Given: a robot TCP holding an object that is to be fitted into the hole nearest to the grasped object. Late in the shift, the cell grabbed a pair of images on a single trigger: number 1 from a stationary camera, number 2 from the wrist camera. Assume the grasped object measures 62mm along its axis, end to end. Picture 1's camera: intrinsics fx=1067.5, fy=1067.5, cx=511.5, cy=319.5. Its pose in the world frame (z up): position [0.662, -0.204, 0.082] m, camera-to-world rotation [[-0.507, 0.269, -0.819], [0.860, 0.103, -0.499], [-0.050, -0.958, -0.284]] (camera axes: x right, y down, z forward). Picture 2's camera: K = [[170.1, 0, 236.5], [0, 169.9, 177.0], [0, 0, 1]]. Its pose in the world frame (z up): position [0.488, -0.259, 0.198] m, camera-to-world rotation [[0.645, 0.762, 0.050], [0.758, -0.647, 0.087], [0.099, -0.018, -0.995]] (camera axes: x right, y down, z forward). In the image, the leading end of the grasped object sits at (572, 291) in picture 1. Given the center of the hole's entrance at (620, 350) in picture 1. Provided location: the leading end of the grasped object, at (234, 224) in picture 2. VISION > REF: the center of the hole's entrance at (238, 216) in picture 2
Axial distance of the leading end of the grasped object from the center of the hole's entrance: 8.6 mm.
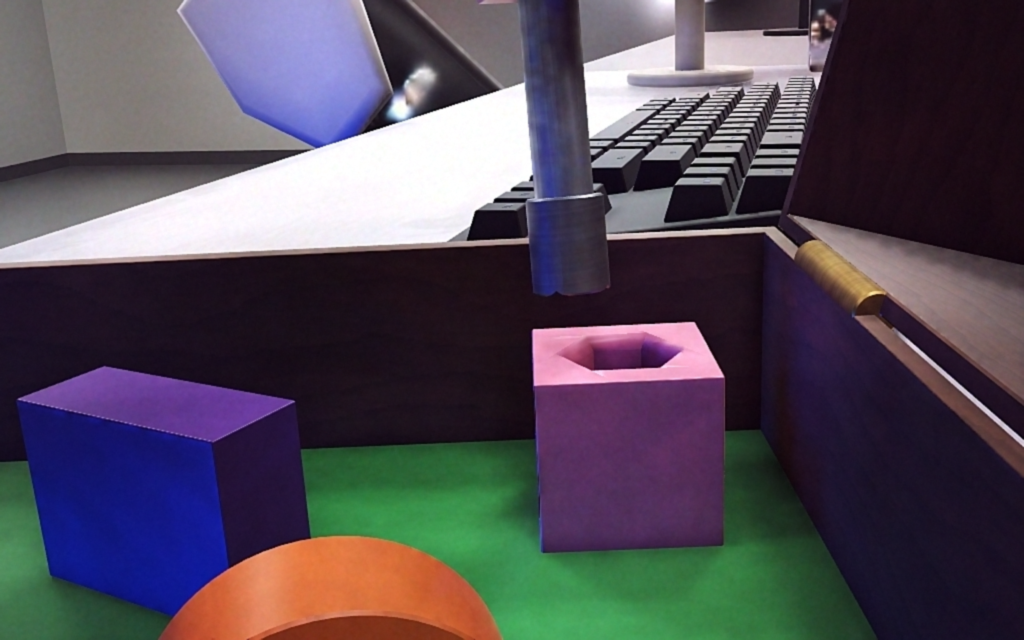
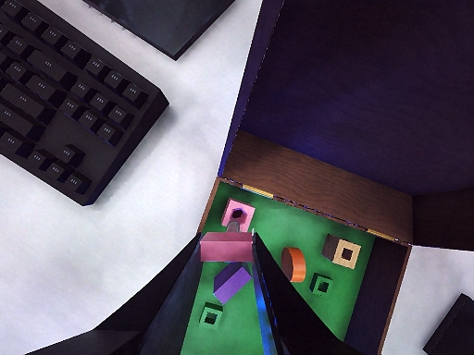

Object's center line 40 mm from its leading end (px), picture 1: (549, 13)
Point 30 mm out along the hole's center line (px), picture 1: (615, 146)
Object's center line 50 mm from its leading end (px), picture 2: (228, 243)
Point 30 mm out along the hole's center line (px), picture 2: (242, 224)
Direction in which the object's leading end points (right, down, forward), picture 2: [0.05, 0.03, 1.00]
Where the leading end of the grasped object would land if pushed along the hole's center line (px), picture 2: (233, 222)
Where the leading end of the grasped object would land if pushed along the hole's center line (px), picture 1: (574, 346)
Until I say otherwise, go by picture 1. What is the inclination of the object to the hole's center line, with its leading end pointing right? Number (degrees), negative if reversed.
2.9
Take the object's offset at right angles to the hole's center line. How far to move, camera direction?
2.7 mm toward the camera.
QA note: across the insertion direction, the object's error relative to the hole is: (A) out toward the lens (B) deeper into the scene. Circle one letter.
B
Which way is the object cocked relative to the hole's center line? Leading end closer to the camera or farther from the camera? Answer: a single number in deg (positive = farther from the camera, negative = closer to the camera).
-8.3
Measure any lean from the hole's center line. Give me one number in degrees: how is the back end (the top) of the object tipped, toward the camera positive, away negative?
-8.3°
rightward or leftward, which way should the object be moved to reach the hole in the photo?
rightward
